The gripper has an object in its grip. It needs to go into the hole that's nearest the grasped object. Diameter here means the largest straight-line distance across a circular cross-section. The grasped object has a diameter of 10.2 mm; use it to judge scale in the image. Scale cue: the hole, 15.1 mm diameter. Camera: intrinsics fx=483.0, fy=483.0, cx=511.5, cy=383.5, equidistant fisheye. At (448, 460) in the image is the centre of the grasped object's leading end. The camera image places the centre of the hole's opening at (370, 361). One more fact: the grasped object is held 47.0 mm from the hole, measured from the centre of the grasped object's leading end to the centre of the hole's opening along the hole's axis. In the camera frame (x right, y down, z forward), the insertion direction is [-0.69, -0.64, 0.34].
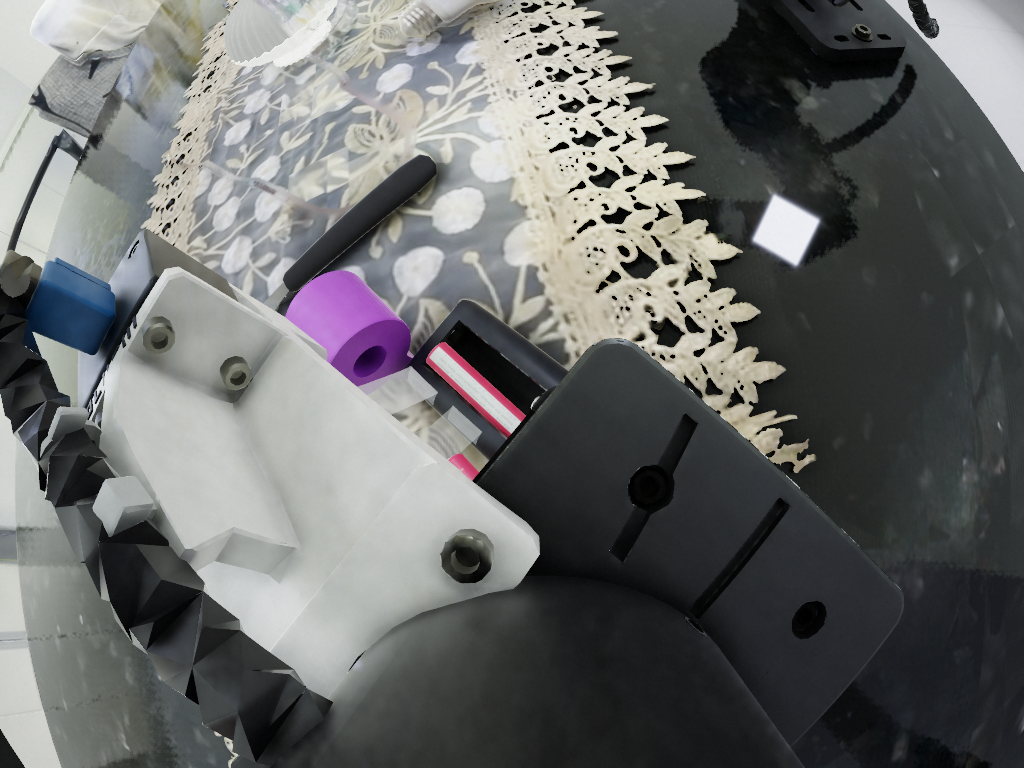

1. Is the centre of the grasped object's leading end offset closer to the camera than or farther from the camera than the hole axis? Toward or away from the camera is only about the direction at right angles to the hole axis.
farther

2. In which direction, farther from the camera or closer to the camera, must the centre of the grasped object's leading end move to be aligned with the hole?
closer

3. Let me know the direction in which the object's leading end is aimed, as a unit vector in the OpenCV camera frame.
[-0.68, -0.65, 0.34]

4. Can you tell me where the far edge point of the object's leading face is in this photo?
(451, 464)

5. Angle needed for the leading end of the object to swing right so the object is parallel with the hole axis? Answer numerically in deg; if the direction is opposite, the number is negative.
-0.4

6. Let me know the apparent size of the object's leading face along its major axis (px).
29

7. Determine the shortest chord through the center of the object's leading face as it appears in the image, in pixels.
9

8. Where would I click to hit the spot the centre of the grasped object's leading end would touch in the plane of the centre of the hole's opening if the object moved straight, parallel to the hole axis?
(370, 375)

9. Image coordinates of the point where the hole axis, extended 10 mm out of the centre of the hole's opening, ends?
(385, 378)
